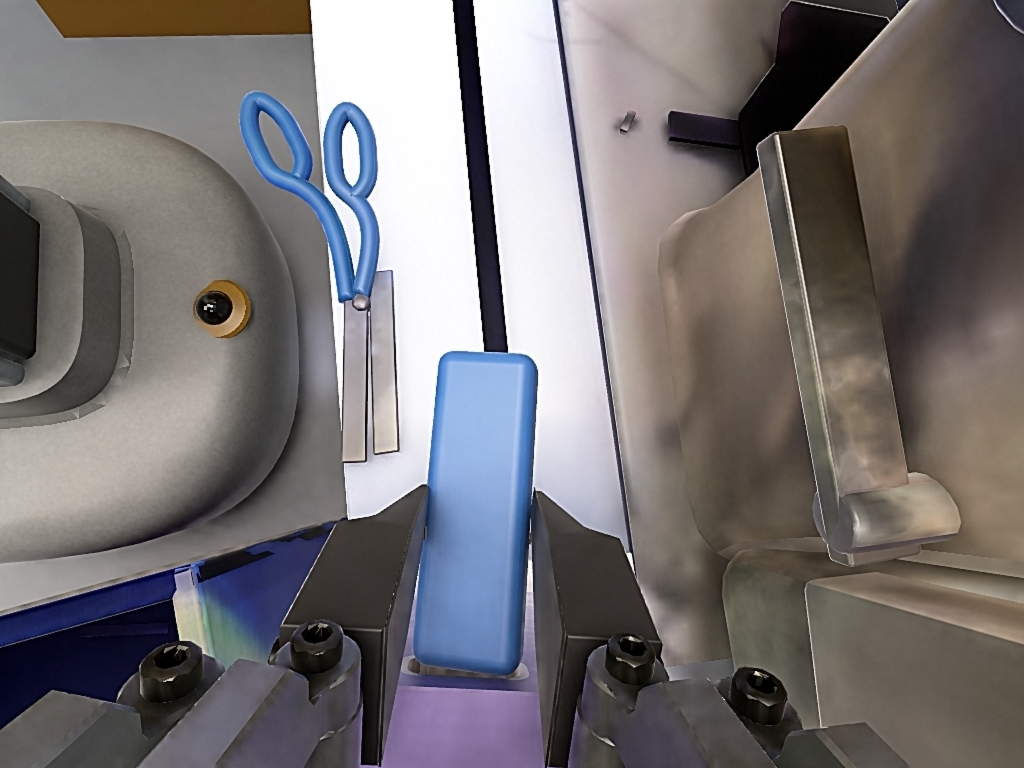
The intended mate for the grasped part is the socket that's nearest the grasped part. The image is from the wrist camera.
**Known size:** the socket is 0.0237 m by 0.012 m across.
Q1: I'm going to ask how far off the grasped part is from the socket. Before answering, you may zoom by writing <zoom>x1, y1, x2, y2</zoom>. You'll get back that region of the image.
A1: <zoom>190, 188, 770, 768</zoom>
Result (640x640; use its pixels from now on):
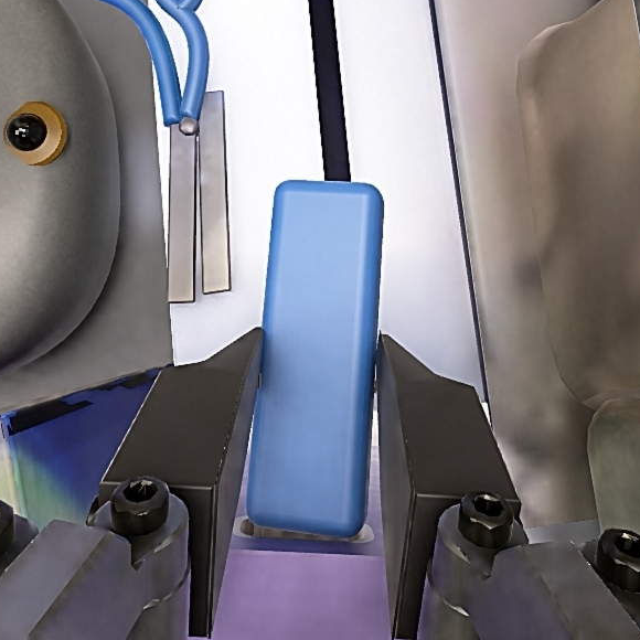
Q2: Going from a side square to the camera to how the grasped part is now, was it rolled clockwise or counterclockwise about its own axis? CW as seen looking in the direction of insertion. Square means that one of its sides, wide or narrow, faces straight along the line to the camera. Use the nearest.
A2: Clockwise
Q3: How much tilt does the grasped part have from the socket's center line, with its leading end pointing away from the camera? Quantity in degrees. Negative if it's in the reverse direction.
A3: -1
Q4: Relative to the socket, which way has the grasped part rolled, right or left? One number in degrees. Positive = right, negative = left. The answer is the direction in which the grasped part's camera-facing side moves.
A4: -14
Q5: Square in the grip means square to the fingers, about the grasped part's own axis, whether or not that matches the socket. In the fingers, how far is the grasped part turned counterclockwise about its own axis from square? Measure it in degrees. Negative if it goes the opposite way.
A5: -13
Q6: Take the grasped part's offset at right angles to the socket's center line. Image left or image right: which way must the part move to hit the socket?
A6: Image left
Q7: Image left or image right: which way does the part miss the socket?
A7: Image right
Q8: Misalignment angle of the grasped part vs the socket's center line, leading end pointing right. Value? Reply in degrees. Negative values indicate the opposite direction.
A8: 0
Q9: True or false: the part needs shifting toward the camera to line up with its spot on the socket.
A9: False
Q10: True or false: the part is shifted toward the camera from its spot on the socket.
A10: True
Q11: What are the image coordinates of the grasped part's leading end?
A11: (305, 530)
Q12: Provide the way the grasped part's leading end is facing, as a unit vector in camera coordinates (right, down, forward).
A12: [-0.07, 0.98, -0.20]
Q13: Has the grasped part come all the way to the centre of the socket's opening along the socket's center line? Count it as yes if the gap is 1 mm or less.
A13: Yes
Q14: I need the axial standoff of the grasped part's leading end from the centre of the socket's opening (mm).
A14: 0.3 mm
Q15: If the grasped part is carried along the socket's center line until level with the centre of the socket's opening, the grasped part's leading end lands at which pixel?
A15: (305, 532)
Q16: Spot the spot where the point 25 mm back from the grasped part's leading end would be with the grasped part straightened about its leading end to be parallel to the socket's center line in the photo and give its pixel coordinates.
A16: (317, 394)
